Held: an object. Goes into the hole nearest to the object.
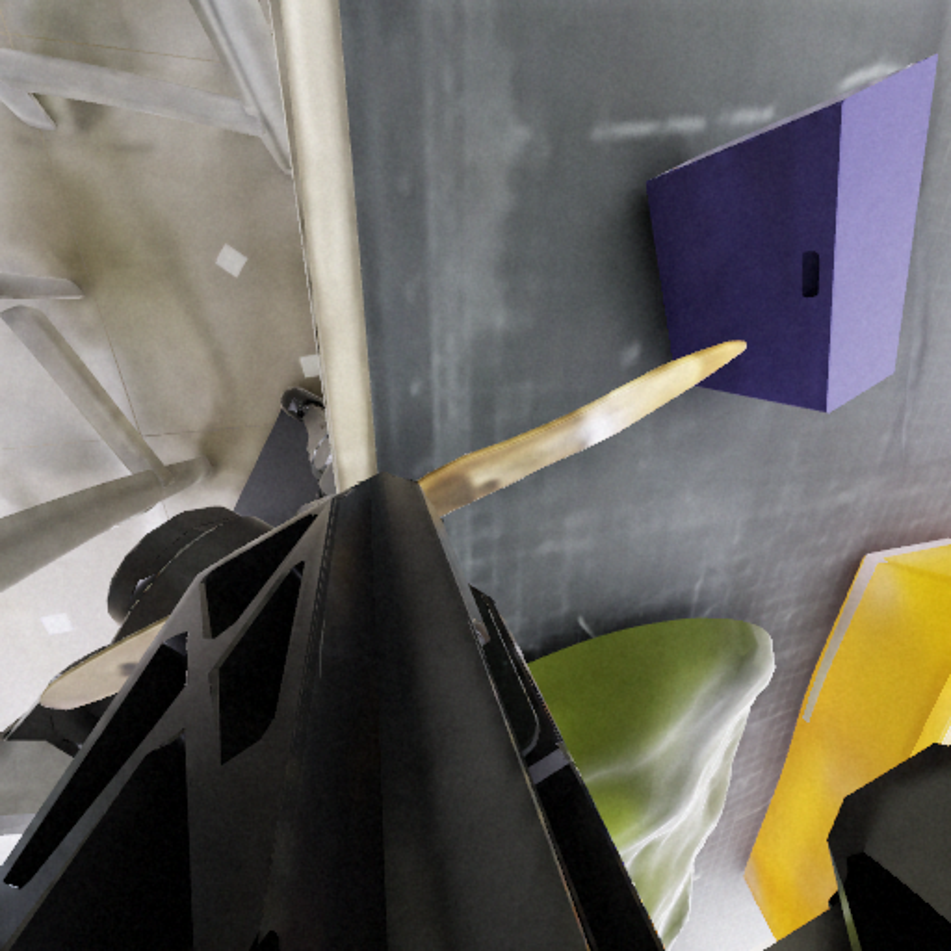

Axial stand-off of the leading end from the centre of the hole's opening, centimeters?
2.78 cm
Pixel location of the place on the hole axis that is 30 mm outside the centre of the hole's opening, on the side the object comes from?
(702, 335)
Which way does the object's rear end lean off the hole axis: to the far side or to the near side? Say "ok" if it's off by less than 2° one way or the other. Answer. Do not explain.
Far side
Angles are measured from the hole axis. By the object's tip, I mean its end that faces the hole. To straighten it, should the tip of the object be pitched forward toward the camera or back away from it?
The tip should be pitched back away from the camera.
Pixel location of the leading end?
(747, 343)
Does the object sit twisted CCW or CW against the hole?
It sits twisted 23° CW.
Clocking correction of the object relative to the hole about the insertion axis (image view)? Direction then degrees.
CCW 23 deg
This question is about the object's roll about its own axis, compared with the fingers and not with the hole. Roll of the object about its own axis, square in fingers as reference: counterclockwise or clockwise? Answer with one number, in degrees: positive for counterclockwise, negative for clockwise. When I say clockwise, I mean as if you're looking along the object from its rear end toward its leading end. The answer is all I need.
-27
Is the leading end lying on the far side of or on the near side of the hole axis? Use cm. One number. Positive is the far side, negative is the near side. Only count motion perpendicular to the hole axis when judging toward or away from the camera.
-0.61
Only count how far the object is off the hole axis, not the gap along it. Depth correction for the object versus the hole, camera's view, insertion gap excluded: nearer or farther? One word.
farther
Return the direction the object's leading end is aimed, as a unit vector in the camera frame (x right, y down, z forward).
[0.88, -0.46, -0.06]
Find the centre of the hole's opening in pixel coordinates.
(810, 274)
